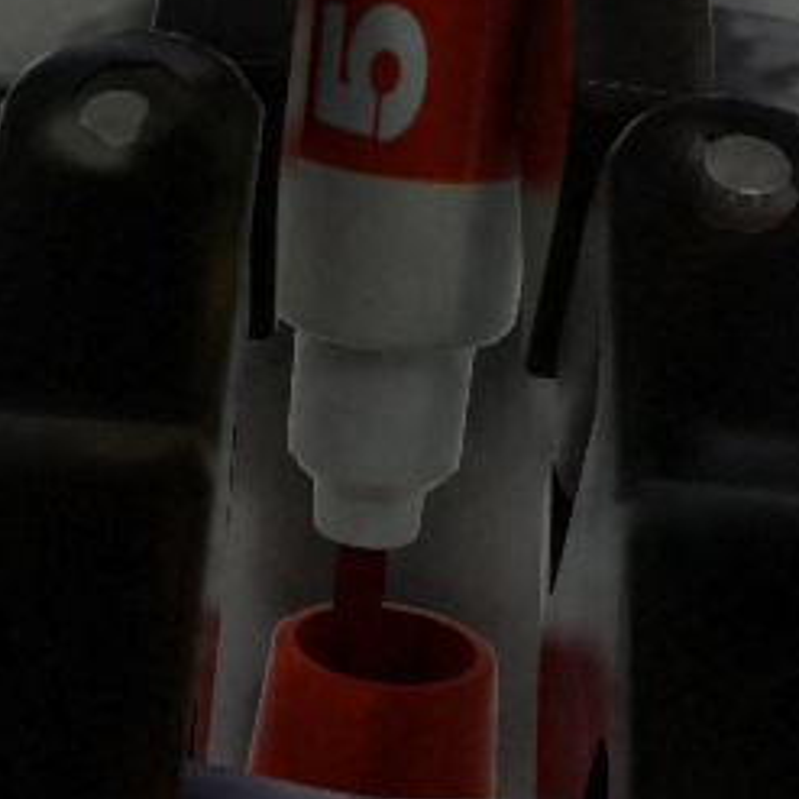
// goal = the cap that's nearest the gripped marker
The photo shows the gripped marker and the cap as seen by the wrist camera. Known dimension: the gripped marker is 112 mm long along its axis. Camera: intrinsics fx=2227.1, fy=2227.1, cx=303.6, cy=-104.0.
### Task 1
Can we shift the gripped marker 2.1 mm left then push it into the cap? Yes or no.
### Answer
No. That move goes the wrong way. Move the gripped marker 2.1 mm right. Then guide it straight in.
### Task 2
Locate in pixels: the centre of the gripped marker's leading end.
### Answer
(356, 616)
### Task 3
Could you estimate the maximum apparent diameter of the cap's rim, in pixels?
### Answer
183 px
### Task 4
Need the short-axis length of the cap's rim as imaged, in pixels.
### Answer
74 px
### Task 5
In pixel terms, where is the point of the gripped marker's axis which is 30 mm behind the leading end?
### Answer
(403, 165)
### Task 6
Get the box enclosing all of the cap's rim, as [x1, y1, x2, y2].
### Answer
[294, 607, 476, 685]
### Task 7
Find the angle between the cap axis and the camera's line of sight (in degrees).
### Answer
67°
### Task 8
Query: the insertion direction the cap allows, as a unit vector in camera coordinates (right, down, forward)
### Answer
[-0.10, 0.99, 0.08]
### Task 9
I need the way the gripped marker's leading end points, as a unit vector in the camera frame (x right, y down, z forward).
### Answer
[-0.10, 0.99, 0.11]
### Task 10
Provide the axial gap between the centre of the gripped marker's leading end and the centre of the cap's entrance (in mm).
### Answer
2.3 mm
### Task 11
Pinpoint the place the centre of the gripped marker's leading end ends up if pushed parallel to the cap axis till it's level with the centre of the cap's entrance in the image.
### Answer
(352, 650)
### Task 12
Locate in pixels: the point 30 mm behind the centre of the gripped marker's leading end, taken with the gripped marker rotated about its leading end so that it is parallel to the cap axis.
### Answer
(403, 163)
